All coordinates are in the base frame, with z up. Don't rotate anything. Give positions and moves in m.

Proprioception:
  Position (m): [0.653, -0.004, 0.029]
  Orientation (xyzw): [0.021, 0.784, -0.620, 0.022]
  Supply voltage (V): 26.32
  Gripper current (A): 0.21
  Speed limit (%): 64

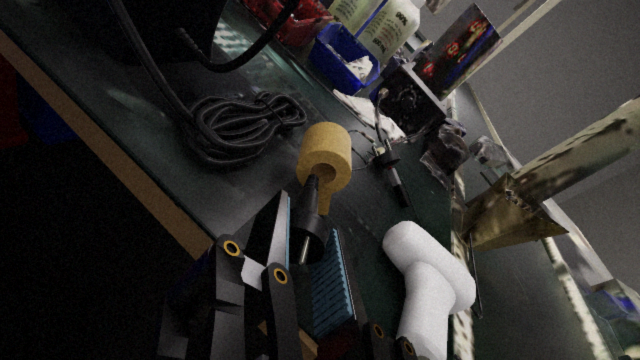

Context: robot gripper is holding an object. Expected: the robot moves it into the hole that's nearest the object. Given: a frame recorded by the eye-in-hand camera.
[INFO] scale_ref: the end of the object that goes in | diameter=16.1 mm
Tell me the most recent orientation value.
[0.021, 0.784, -0.620, 0.022]

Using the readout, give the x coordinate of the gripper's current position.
0.653
